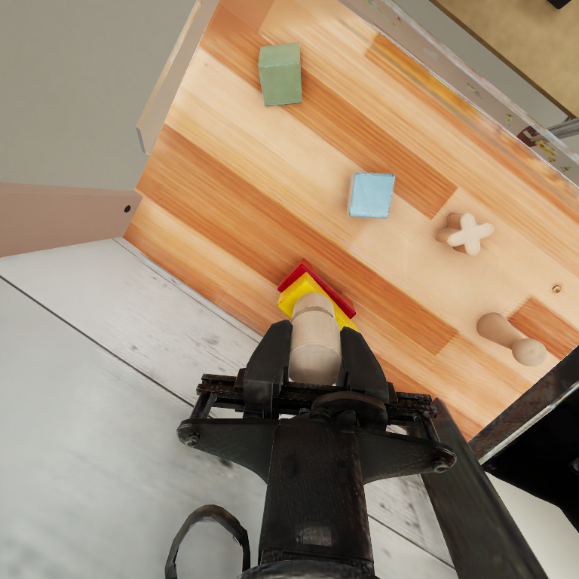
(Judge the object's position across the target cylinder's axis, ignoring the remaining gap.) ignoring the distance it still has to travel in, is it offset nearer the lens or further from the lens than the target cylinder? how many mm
nearer the lens, 3 mm
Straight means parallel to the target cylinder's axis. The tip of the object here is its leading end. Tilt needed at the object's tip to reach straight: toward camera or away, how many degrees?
Away, 11°
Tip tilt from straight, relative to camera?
11° toward the camera.
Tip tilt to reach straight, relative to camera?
11° away from the camera.
